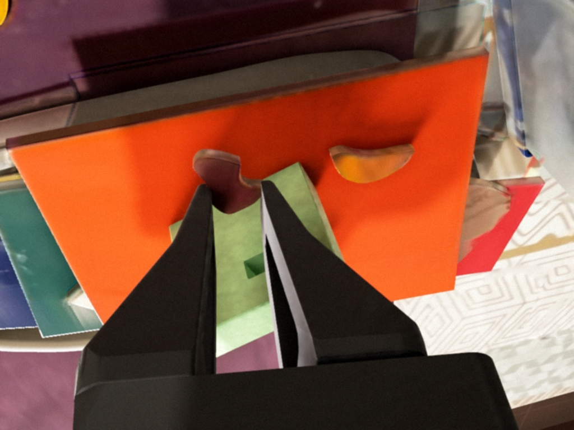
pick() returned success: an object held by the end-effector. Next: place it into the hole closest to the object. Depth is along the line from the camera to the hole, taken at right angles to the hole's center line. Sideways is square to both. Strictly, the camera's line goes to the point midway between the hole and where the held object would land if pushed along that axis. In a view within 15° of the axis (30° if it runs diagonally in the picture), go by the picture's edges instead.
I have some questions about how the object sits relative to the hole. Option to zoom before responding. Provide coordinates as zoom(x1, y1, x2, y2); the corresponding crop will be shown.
zoom(160, 160, 360, 360)
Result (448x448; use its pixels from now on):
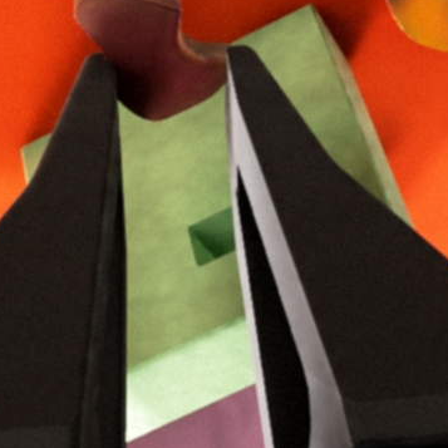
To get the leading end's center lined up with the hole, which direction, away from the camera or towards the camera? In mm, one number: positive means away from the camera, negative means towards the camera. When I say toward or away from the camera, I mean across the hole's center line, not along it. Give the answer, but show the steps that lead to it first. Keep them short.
Leading end at (194, 97), hole at (250, 219)
Gap along the axis ≈ 28.9 mm
Pushed straight in, it lands at (283, 212)
Its miss has a component of 15.1 px towards the camera
Scale that way ≈ 5.58 px/mm
Offset = 15.1 / 5.58 = 2.7 mm
=> +2.7
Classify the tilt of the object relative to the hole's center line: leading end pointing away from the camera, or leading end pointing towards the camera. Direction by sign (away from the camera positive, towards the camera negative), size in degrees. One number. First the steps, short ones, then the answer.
Leading end at (194, 97)
10 mm back along its center line: (149, 46)
If it were straight, that would be at (158, 51)
The difference has a component of 9.9 px away from the camera
At about 5.77 px/mm, that's 9.9 / 5.77 = 1.7 mm
Its tail end leans asin(1.7 / 10) = 10° that way, so its leading end points towards the camera
=> -10
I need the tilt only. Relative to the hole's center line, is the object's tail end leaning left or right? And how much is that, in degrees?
3° left
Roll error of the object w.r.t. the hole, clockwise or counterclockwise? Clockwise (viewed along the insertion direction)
clockwise
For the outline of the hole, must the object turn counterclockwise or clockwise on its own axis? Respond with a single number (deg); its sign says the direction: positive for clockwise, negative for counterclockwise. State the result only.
-4
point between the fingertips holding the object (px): (171, 86)
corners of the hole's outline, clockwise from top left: (186, 227), (302, 172), (316, 211), (197, 268)
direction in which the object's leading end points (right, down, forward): [0.49, 0.60, 0.63]
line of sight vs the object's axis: 54°
